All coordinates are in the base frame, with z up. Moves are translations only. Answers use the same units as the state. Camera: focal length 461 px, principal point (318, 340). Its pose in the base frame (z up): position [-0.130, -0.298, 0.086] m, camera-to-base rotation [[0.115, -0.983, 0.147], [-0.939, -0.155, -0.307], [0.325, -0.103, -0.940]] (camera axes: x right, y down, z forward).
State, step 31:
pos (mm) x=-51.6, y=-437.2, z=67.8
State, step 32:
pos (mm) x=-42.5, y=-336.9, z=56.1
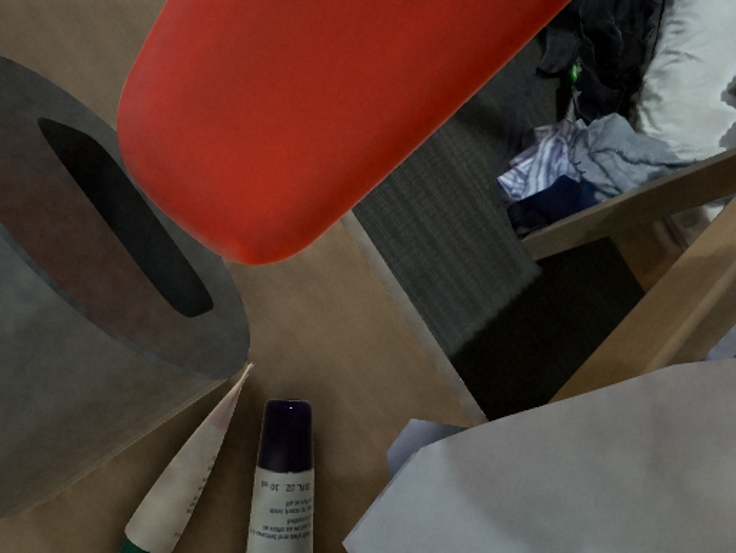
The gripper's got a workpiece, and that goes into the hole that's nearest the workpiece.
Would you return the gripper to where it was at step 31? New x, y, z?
x=-51.6, y=-437.2, z=67.8
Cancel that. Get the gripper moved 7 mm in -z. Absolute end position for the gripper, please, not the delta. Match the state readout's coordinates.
x=-42.5, y=-336.9, z=49.1
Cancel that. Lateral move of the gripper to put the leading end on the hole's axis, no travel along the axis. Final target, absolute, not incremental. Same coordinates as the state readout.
x=-38.2, y=-333.1, z=55.6
